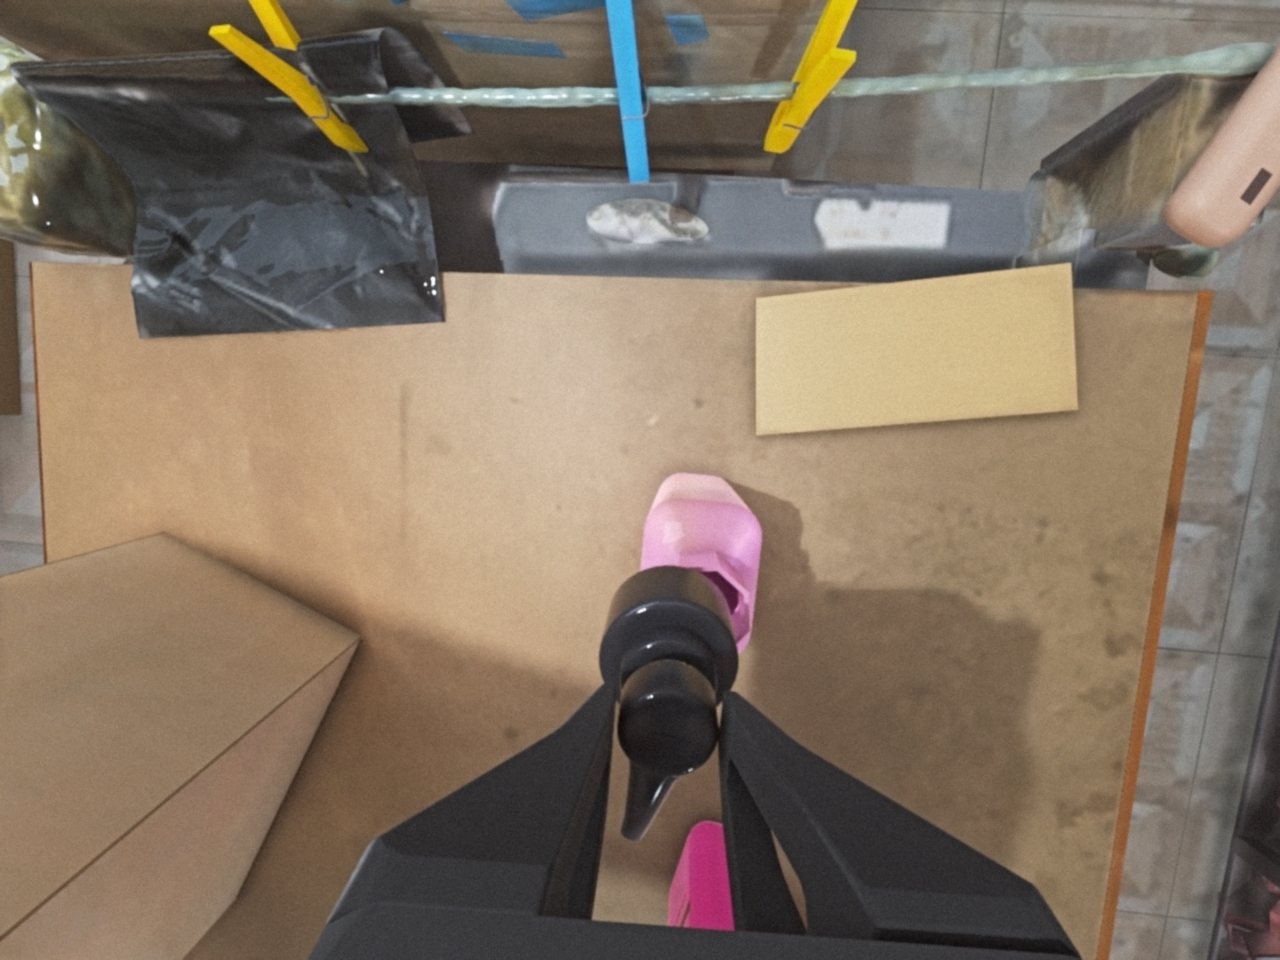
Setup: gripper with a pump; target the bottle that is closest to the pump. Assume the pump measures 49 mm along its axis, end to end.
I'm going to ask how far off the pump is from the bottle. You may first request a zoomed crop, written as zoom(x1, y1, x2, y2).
zoom(520, 490, 830, 800)
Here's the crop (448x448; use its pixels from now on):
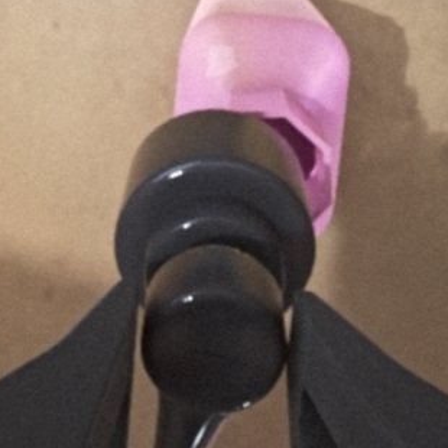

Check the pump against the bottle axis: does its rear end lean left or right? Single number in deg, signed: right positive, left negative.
+1

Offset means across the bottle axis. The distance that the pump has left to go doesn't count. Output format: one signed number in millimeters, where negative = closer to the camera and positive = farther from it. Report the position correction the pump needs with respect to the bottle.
-1.3

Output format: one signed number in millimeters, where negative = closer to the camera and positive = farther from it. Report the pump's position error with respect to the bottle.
1.3

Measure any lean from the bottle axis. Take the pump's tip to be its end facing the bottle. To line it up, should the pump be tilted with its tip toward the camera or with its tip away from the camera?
Tilt it 7° with its tip away from the camera.

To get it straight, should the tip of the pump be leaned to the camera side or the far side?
Lean it 7° to the far side.

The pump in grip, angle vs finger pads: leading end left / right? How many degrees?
right, 2°
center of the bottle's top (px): (262, 178)
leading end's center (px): (214, 192)
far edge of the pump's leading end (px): (217, 272)
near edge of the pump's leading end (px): (212, 108)
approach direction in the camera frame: [0.07, -0.11, 0.99]
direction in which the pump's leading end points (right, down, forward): [0.05, -0.24, 0.97]
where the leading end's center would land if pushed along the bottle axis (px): (215, 185)
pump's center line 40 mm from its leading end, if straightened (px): (210, 285)
